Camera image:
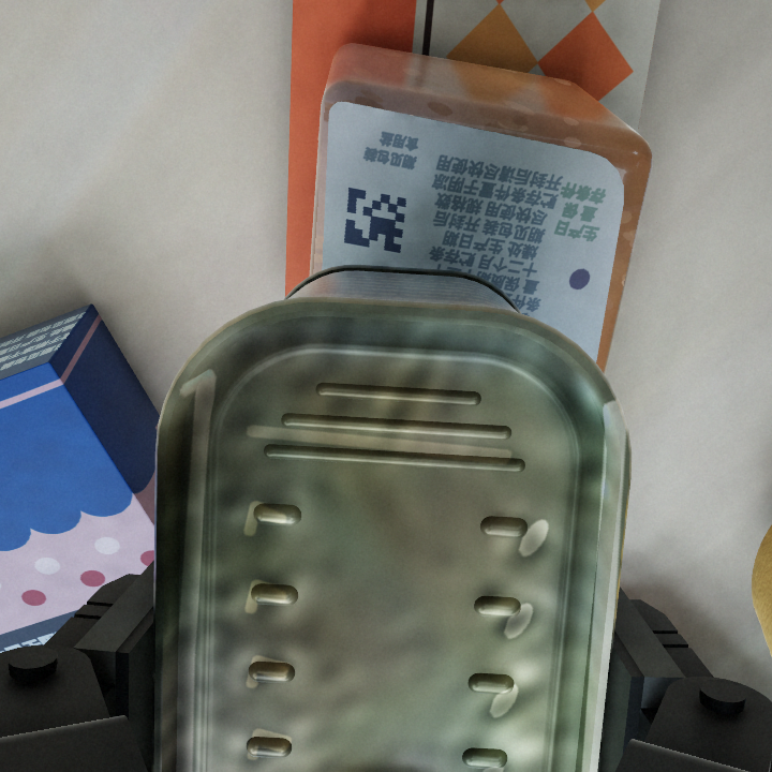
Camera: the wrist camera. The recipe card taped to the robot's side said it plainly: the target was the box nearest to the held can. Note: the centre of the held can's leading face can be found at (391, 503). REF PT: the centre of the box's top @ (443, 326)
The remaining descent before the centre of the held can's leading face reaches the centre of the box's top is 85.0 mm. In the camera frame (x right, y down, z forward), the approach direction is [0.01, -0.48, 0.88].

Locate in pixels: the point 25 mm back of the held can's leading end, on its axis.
(388, 546)

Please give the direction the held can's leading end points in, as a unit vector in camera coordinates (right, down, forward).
[-0.01, -0.20, 0.98]

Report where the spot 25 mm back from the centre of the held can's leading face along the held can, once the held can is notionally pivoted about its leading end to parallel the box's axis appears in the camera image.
(386, 583)

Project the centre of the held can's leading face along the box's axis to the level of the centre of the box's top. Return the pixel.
(402, 326)

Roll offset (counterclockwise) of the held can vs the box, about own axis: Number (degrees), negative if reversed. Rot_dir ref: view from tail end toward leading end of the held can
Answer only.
1

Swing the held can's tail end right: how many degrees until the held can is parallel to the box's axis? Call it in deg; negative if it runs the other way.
-1

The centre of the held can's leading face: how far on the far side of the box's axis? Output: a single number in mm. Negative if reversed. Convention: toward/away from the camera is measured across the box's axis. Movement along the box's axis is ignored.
0.4

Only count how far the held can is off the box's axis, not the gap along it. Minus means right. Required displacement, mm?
-11.4 mm

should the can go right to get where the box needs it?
yes

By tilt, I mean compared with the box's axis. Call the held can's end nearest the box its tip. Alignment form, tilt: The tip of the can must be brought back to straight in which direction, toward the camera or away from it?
The tip must be brought back 17° toward the camera.

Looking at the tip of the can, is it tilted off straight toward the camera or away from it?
Away
